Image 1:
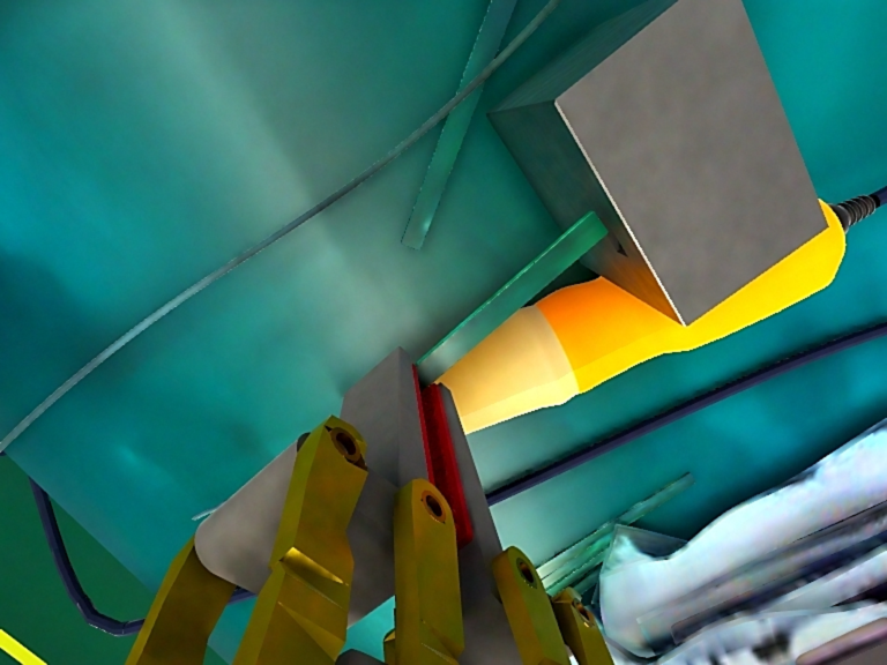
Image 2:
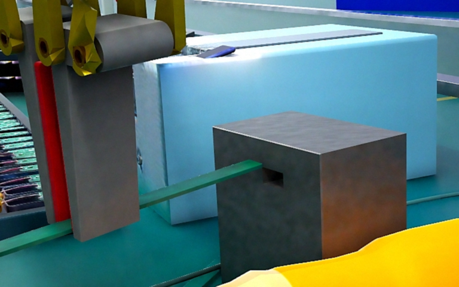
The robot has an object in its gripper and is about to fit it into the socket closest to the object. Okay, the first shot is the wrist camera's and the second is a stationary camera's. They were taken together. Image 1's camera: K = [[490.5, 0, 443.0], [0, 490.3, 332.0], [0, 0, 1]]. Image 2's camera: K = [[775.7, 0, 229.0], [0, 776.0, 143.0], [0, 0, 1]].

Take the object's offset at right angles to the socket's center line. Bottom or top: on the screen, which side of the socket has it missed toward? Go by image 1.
top
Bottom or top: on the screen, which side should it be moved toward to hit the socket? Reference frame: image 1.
bottom
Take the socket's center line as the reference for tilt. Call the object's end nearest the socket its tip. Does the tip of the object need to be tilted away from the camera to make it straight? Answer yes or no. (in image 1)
yes
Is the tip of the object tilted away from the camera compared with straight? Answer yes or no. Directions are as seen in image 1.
no
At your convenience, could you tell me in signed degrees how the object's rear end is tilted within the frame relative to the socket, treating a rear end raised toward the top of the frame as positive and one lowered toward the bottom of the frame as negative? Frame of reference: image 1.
-4°
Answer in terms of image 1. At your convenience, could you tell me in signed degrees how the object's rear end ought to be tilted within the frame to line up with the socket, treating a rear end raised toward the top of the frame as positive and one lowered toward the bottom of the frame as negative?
+4°
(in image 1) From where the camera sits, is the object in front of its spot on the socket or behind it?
in front
